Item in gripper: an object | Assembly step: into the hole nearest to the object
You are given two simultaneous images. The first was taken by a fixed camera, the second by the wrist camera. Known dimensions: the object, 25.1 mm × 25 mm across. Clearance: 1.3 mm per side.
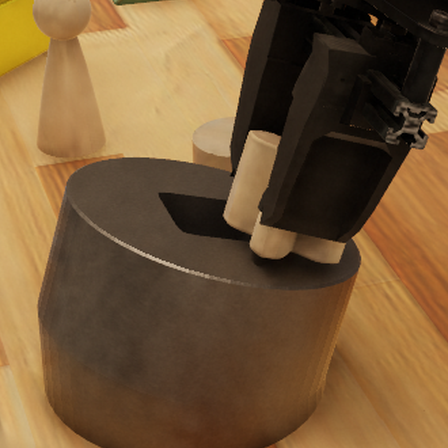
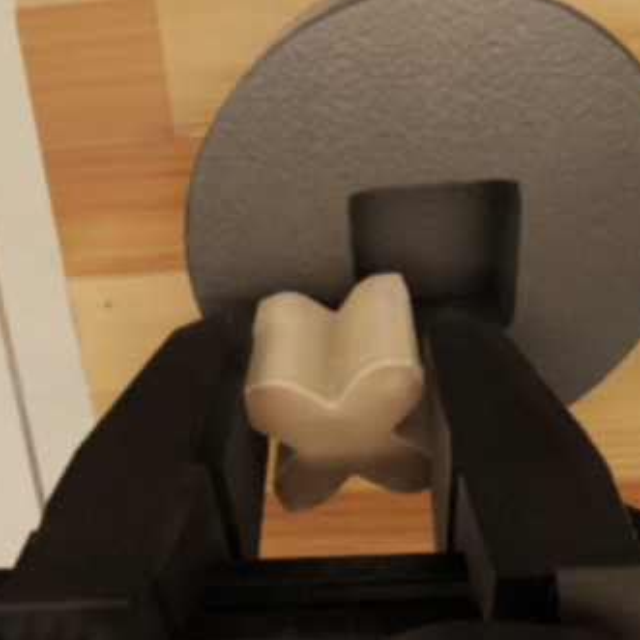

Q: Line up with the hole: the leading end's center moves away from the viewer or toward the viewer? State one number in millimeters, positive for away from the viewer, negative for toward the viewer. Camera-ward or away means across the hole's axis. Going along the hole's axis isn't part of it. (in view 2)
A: -11.7

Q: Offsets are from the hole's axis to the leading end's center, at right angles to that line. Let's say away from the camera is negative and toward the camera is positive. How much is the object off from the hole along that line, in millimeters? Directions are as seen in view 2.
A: -11.7 mm

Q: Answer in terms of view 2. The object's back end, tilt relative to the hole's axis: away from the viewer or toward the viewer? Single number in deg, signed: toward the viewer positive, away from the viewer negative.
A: -1.5

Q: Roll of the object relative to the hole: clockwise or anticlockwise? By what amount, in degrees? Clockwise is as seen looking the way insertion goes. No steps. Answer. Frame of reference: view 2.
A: anticlockwise, 7.6 deg

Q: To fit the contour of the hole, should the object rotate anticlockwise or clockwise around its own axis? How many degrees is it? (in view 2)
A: clockwise, 7.6 deg

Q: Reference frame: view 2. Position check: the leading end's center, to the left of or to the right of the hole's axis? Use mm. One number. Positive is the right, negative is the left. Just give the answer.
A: -16.7

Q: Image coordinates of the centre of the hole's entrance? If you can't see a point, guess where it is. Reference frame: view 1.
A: (215, 217)

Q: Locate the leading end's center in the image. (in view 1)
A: (278, 241)

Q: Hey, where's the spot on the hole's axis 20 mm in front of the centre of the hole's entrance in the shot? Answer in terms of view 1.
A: (234, 149)

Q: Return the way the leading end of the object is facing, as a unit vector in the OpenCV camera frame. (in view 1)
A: [-0.28, 0.90, 0.32]

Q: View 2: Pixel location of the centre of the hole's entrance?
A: (434, 265)

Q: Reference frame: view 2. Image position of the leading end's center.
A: (344, 343)

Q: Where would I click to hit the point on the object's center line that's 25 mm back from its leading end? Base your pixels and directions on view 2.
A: (343, 440)

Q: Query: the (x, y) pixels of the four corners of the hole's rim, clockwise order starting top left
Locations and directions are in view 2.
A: (344, 189), (524, 176), (513, 331), (357, 341)

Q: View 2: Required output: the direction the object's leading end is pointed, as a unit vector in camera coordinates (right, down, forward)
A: [-0.01, -0.56, 0.83]

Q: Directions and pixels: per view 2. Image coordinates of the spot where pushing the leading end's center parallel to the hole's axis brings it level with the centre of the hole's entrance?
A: (344, 337)

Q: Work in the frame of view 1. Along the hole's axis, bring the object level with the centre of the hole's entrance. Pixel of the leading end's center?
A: (276, 248)
